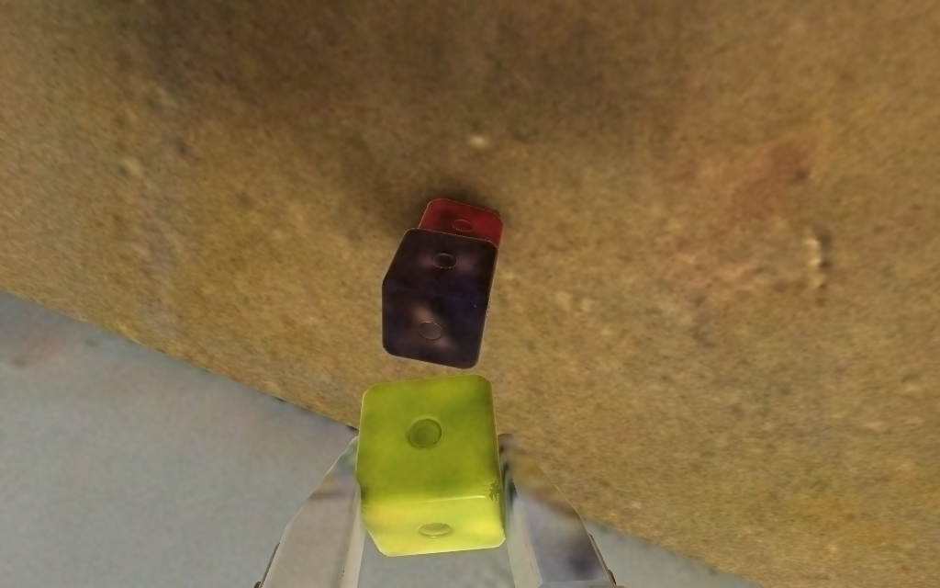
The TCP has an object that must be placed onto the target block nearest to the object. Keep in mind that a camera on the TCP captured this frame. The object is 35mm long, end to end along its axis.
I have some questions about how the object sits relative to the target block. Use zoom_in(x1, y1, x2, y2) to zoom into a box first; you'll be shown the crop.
zoom_in(310, 188, 710, 588)
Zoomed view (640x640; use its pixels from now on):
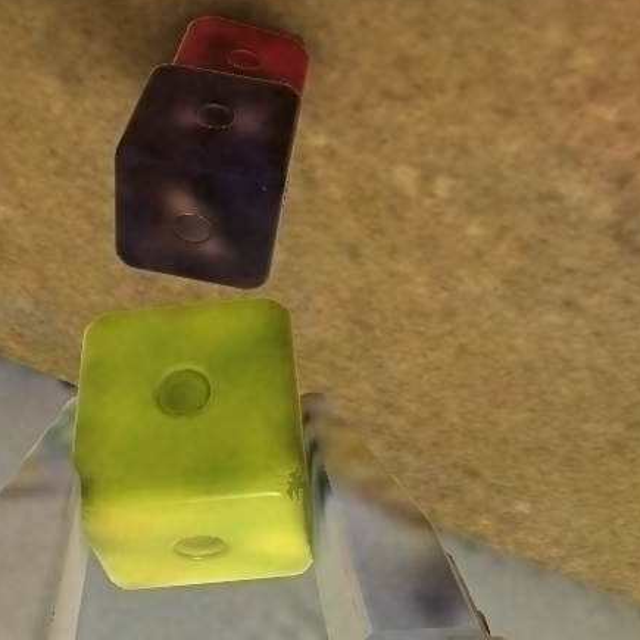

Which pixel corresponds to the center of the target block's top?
[192, 229]

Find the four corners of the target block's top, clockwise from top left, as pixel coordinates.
[113, 154], [280, 186], [262, 297], [114, 268]

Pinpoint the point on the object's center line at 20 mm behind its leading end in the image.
[199, 455]

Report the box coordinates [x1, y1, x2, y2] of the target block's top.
[113, 154, 280, 297]

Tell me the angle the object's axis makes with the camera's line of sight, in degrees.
58

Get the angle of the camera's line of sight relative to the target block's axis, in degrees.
47

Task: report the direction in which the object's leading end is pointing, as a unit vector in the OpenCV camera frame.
[-0.05, -0.72, 0.70]

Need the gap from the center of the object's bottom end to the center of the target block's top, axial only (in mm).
31.5

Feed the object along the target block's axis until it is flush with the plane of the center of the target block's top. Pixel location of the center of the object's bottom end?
[230, 234]

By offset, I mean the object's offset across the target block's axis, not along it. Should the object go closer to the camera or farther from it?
Farther

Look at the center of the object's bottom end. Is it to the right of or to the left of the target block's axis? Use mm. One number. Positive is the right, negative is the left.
8.1

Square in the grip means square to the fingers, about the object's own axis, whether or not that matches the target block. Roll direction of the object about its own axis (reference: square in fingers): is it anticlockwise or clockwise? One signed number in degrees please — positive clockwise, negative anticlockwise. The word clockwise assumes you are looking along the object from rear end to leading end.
-9

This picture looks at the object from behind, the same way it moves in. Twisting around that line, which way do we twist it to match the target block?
Clockwise.

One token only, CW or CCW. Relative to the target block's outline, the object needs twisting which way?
CW

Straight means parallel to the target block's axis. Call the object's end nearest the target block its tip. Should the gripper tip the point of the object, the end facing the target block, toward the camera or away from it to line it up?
Away from it

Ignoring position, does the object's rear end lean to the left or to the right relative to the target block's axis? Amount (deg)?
13 degrees right

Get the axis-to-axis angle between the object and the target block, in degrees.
13
